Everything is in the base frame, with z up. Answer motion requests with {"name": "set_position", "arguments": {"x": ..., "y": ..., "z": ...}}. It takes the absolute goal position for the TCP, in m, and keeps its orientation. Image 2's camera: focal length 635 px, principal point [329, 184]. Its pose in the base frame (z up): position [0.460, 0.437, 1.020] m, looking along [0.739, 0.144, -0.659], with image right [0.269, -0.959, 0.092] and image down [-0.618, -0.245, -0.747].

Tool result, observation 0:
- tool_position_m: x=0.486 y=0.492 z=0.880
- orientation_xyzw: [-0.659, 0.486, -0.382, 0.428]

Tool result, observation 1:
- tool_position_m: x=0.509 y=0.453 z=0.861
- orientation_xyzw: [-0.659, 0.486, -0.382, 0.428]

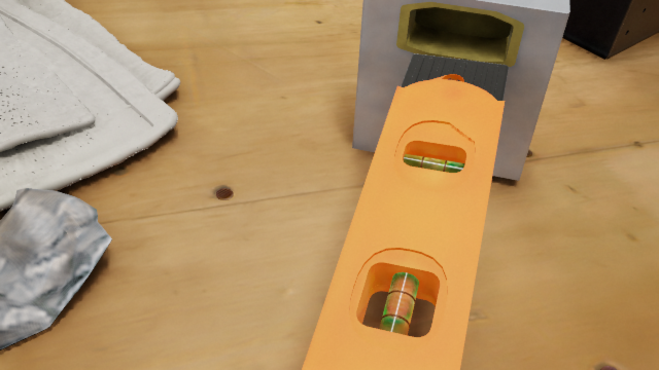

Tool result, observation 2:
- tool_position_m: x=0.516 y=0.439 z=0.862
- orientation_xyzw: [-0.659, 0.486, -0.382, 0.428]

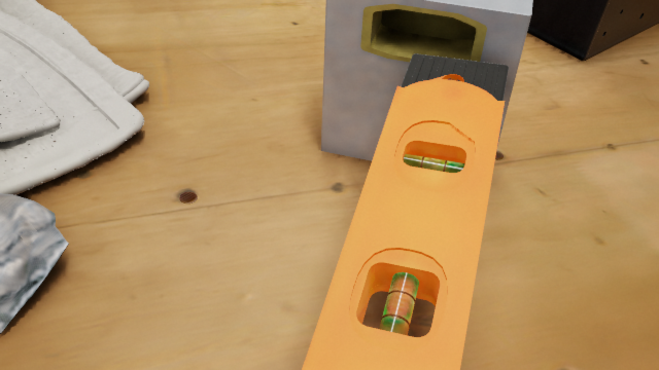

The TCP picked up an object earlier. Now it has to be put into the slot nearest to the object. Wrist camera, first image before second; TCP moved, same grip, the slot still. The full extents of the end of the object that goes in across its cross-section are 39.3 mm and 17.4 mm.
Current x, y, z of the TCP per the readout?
x=0.516 y=0.439 z=0.862

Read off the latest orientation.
[-0.659, 0.486, -0.382, 0.428]

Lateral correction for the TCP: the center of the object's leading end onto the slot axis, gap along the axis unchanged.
{"name": "set_position", "arguments": {"x": 0.516, "y": 0.457, "z": 0.868}}

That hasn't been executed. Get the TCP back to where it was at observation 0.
{"name": "set_position", "arguments": {"x": 0.486, "y": 0.492, "z": 0.880}}

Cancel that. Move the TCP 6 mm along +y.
{"name": "set_position", "arguments": {"x": 0.516, "y": 0.445, "z": 0.862}}
